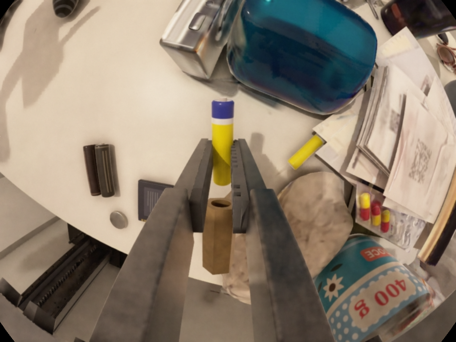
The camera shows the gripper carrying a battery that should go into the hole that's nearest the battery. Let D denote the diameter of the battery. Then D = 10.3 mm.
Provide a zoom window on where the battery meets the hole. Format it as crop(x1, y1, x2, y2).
crop(150, 130, 270, 250)
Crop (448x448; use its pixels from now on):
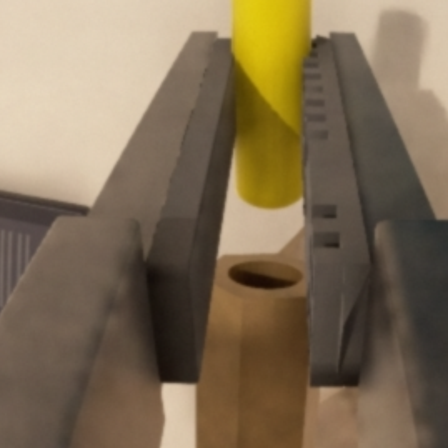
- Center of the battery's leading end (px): (270,193)
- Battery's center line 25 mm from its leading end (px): (271,28)
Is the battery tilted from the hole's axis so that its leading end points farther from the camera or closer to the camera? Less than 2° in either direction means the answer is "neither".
Farther
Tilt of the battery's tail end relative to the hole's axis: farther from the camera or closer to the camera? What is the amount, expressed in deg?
Closer, 17°
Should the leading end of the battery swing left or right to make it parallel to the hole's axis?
Left
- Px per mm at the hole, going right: 6.9
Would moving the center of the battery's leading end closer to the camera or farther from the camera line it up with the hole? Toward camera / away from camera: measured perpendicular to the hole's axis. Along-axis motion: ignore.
Closer
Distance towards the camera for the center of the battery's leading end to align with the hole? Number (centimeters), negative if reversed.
+0.22
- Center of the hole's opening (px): (265,274)
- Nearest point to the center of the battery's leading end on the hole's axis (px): (269,197)
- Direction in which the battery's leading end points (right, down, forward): [-0.01, 0.87, 0.49]
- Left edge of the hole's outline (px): (227,272)
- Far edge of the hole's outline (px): (266,260)
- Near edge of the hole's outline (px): (264,289)
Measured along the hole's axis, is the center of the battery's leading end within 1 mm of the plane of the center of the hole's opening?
No
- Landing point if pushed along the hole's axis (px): (266,268)
